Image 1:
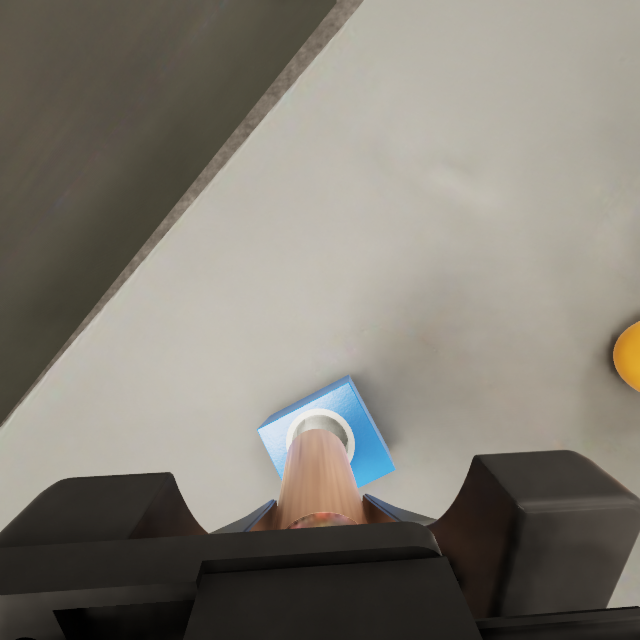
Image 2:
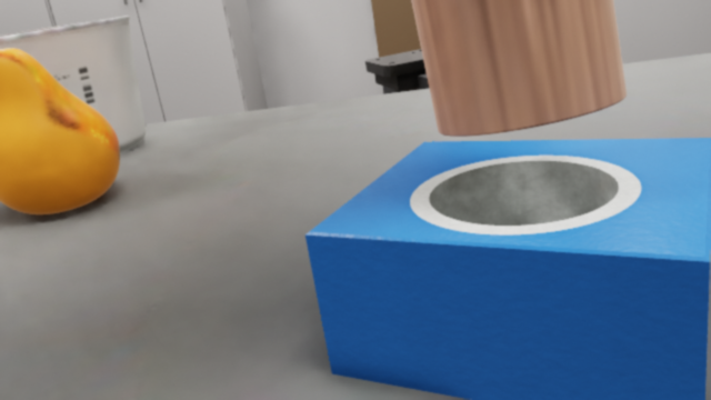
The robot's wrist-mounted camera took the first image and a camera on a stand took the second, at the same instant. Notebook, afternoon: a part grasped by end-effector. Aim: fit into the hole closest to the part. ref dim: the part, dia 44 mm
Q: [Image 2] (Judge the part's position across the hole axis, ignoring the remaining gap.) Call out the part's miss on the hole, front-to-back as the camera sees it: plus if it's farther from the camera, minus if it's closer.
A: +2.7 mm
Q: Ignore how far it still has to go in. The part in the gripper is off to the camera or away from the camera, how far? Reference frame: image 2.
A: Away from the camera, 2.7 mm.
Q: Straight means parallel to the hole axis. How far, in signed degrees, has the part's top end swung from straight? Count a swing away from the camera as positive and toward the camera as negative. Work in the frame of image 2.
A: +6°
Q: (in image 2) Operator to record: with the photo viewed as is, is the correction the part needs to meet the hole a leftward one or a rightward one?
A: Leftward
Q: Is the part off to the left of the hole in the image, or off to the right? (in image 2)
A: It's off to the right.
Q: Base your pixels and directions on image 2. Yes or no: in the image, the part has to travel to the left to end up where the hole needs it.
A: Yes
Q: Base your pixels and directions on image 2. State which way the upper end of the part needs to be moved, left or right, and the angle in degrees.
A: Right, 6 degrees
